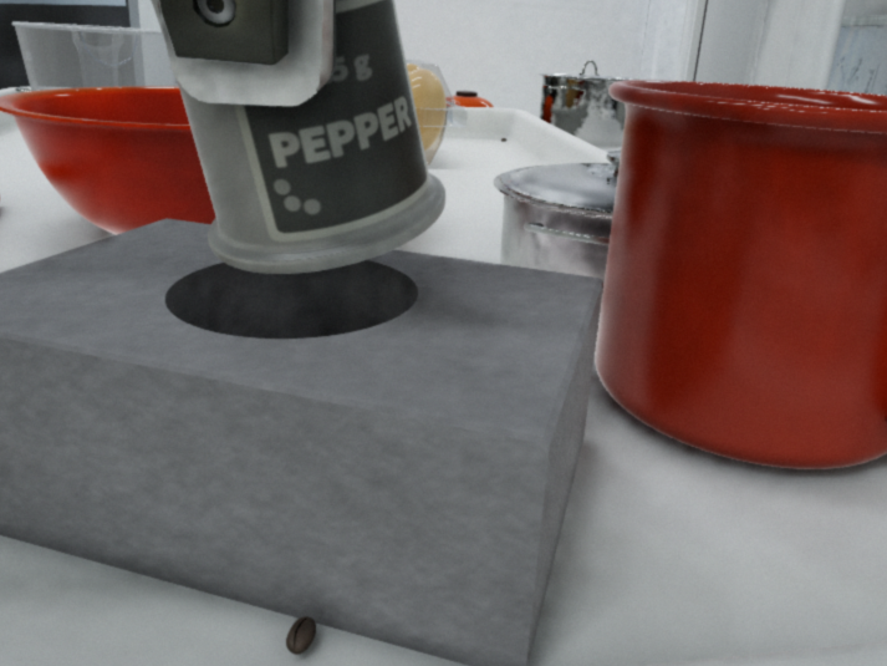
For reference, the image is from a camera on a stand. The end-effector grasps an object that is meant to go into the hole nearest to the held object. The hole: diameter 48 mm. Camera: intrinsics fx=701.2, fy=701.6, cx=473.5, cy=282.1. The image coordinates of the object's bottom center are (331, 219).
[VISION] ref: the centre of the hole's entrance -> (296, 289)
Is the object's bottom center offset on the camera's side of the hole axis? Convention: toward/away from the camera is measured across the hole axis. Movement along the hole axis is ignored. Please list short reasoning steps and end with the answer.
Bottom at (331, 219), hole at (296, 289)
Gap along the axis ≈ 13.6 mm
Pushed straight in, it lands at (331, 283)
Its miss has a component of 5.2 px away from the camera
Scale that way ≈ 1.68 px/mm
Offset = 5.2 / 1.68 = 3.1 mm
=> No

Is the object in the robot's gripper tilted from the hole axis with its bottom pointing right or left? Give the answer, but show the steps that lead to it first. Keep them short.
Bottom at (331, 219)
20 mm back along its center line: (307, 120)
If it were straight, that would be at (330, 115)
The difference has a component of 23.2 px left
At about 5.49 px/mm, that's 23.2 / 5.49 = 4.2 mm
Its upper end leans asin(4.2 / 20) = 12° that way, so its bottom points right
=> Right

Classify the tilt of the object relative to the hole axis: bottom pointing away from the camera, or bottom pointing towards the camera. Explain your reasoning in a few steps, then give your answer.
If it were straight, the object would be seen about 76° from end-on
It's seen about 68° from end-on
Its upper end leans 76 - 68 = 8° towards the camera, so its bottom points away from the camera
=> Away

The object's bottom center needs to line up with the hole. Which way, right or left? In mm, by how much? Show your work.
Bottom at (331, 219), hole at (296, 289)
Gap along the axis ≈ 13.6 mm
Pushed straight in, it lands at (331, 283)
Its miss has a component of 35.0 px right
Scale that way ≈ 5.09 px/mm
Offset = 35.0 / 5.09 = 6.9 mm
=> Left, 6.9 mm
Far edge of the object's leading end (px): (325, 180)
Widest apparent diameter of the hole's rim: 252 px
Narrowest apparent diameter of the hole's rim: 85 px
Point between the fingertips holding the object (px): (303, 63)
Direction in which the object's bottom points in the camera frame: [0.12, 0.86, 0.49]
